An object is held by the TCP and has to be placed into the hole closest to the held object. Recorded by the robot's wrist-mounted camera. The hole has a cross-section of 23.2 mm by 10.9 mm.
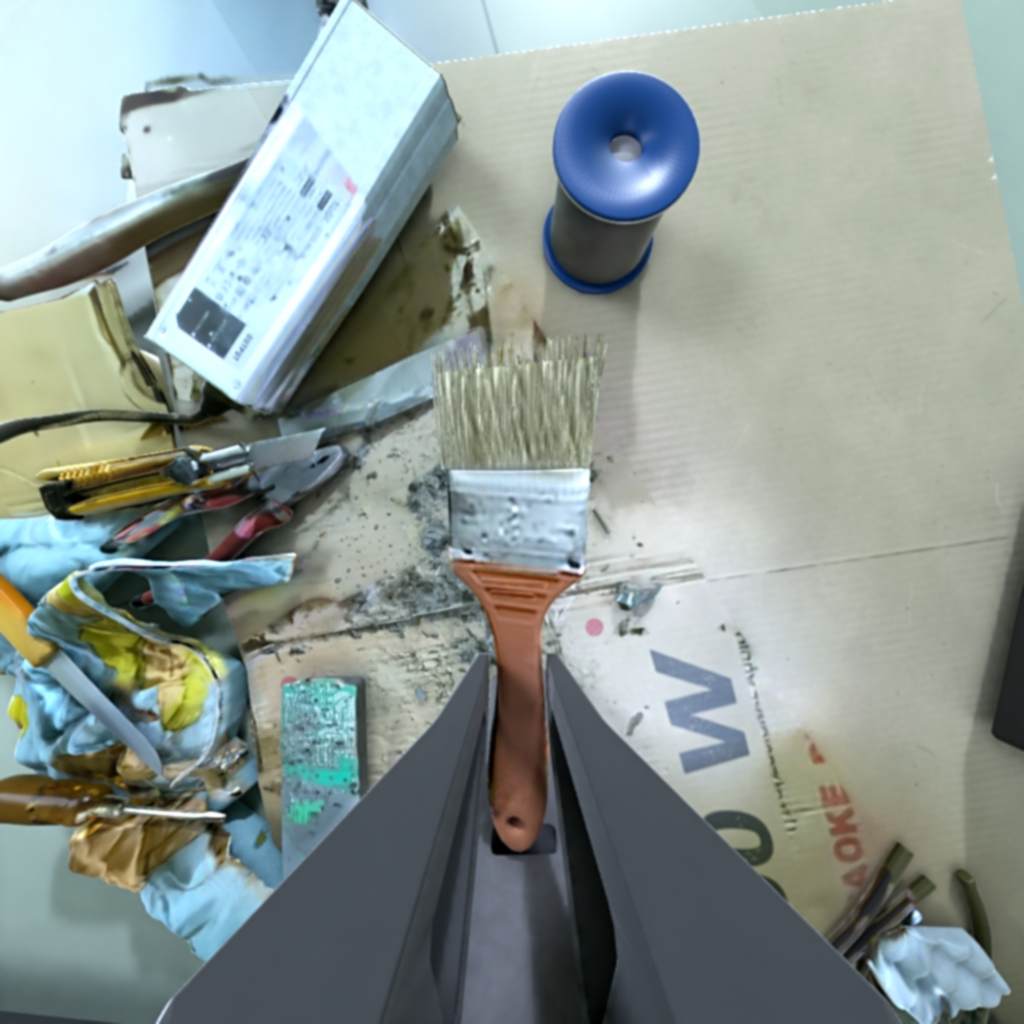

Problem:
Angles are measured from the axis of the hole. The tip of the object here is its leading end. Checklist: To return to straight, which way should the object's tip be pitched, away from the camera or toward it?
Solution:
The tip should be pitched 9.6° toward the camera.
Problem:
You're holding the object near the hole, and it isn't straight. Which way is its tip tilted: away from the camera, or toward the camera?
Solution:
away
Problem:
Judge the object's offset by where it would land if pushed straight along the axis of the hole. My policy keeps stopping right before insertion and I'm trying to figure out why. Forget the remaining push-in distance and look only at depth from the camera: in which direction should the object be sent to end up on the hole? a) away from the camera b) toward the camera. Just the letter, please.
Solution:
a
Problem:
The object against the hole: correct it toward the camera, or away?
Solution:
away
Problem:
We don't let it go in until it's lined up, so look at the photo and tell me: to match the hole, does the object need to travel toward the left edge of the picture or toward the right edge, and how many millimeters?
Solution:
Toward the right edge, 2.0 mm
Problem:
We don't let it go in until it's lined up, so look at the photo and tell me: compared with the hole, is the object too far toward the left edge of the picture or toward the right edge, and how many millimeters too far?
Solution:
Toward the left edge, 2.0 mm
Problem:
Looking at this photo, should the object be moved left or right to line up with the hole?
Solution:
It should be moved right.
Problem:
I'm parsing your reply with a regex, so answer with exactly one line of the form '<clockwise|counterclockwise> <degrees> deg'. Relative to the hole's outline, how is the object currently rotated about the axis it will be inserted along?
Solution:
clockwise 12.6 deg
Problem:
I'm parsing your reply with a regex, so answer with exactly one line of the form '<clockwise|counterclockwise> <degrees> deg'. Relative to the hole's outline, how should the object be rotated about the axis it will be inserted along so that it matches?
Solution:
counterclockwise 12.6 deg
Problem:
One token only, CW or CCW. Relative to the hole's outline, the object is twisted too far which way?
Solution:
CW
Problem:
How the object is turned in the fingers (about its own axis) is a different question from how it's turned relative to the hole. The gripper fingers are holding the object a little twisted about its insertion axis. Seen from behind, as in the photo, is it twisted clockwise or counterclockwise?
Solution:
Clockwise
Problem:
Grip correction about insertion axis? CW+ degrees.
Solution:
-11.8°
